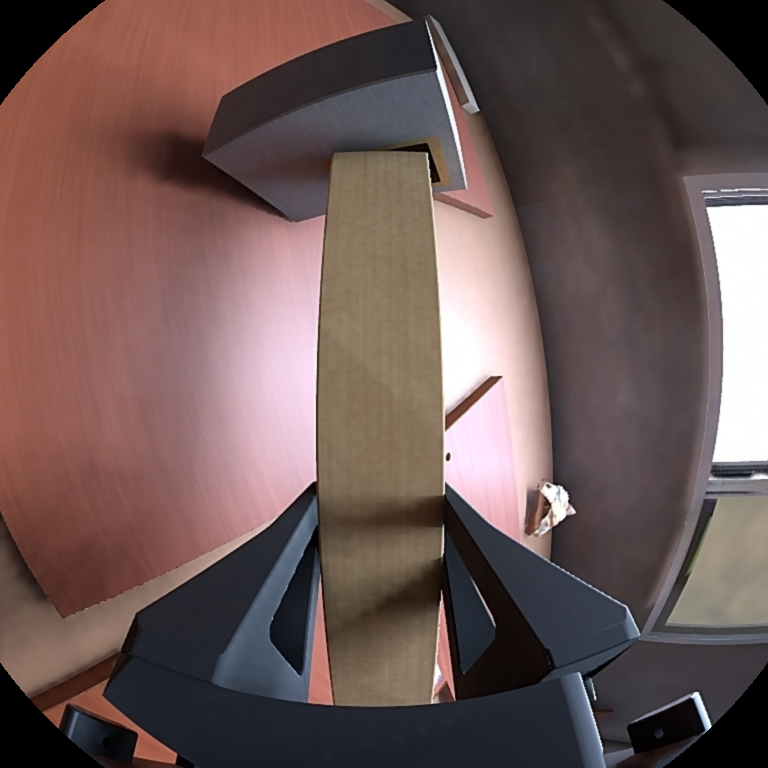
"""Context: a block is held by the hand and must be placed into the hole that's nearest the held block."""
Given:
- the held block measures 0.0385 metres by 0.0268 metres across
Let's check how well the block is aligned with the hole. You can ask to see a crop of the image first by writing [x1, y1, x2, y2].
[160, 70, 570, 480]
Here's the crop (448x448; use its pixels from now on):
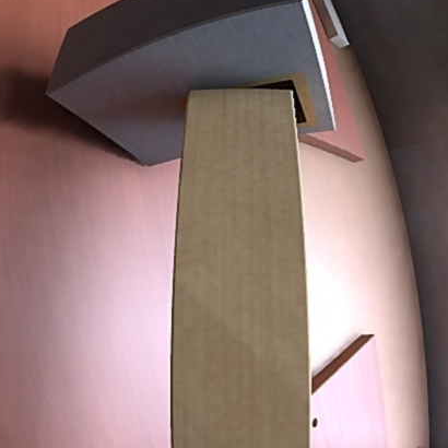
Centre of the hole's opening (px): (250, 111)
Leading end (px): (240, 111)
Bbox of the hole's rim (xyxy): [188, 79, 307, 138]
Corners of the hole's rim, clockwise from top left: (188, 103), (292, 79), (307, 122), (217, 138)
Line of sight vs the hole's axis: 52°
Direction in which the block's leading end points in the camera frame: [-0.01, -0.99, 0.12]
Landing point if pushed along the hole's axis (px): (239, 104)
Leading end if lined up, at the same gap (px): (250, 117)
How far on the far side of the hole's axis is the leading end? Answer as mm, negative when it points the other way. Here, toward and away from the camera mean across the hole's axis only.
-5
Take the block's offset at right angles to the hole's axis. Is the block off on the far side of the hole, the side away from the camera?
No
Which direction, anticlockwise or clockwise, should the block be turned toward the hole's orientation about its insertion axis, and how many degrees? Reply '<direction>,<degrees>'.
anticlockwise,20
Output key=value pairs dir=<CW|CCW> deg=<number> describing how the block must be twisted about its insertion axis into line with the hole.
dir=CCW deg=20
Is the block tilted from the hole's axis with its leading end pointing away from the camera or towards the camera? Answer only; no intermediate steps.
Away
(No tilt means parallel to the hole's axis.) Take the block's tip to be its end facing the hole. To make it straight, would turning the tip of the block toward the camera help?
Yes
